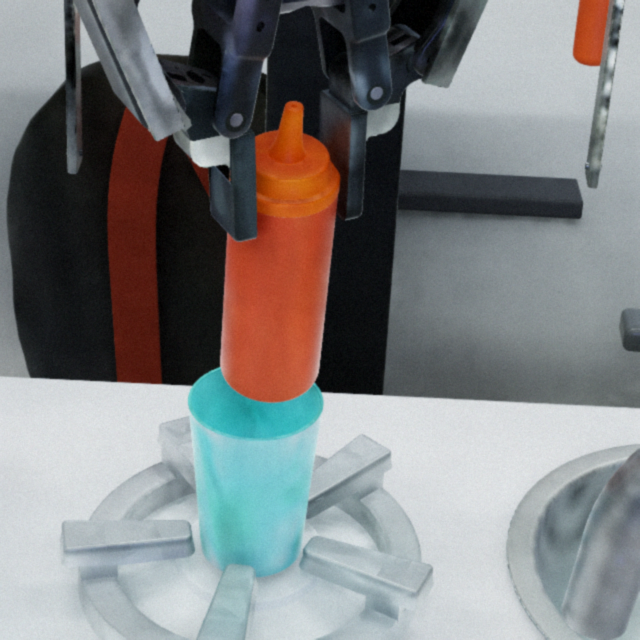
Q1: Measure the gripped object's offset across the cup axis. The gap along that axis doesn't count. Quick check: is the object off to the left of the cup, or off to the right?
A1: It's off to the right.

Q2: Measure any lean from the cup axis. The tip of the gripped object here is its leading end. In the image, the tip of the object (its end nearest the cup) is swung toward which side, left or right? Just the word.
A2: left

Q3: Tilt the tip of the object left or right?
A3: Right

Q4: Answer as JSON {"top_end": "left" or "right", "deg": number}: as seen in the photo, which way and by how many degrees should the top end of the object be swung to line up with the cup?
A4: {"top_end": "left", "deg": 2}

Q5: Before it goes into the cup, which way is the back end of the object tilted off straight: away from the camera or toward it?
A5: The back end is tilted 14° toward the camera.

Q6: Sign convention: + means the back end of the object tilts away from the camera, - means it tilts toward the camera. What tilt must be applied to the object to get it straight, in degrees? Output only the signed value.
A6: +14

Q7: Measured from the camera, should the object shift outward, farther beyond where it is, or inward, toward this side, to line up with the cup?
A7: Inward

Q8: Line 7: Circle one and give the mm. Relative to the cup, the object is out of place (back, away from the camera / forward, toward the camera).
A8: Back, away from the camera, 3 mm
